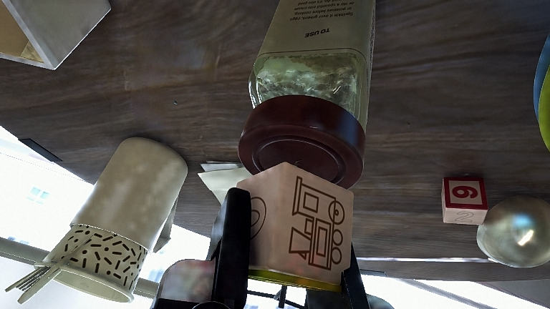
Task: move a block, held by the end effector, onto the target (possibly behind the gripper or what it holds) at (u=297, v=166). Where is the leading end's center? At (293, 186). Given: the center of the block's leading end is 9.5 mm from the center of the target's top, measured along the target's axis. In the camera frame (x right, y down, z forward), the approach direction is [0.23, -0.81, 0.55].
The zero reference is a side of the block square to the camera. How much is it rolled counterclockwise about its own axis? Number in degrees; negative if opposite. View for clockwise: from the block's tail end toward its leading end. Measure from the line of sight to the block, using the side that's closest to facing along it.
-34
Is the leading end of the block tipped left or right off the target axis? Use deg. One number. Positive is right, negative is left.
-4
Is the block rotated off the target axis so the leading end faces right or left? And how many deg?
Left, 4°
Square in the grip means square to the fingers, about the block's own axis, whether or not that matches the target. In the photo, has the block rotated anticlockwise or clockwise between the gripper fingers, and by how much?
It has rotated 13° clockwise between the fingers.
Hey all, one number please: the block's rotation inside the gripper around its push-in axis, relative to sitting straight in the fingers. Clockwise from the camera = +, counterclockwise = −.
13°
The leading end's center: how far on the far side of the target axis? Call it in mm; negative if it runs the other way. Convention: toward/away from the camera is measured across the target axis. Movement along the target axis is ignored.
-2.7
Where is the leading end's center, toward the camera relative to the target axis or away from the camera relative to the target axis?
Toward
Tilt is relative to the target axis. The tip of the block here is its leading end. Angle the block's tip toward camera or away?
away
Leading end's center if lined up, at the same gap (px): (292, 190)
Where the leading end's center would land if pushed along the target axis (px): (298, 162)
